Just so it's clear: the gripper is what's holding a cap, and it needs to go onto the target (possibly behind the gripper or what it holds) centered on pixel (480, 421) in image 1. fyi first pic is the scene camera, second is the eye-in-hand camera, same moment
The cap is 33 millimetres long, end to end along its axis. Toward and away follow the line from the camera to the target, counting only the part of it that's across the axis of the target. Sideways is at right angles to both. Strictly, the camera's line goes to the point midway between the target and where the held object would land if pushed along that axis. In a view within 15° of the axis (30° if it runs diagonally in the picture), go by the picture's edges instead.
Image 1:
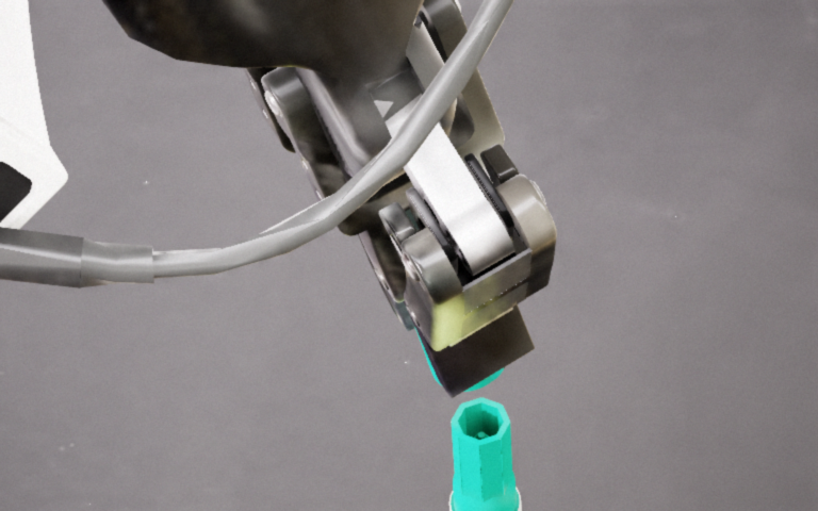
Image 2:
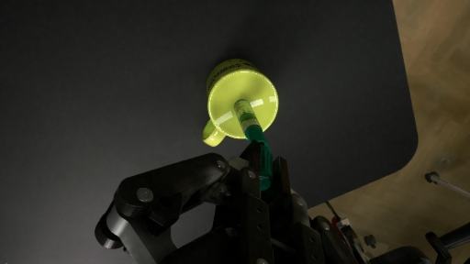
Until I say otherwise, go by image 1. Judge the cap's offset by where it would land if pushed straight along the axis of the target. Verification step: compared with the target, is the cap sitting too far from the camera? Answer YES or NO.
YES

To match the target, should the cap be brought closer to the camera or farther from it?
Closer

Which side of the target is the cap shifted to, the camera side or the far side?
The far side, 3.6 mm.

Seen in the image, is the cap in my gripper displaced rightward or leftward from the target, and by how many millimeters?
Leftward, 1.6 mm

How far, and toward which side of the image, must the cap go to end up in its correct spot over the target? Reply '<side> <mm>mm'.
right 1.6mm

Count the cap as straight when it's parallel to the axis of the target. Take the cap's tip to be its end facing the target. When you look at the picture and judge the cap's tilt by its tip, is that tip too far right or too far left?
The tip is too far right.

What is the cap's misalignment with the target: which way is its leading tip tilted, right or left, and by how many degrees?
Right, 12.0 degrees

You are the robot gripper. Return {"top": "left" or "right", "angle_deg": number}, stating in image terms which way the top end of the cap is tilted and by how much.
{"top": "left", "angle_deg": 12.0}
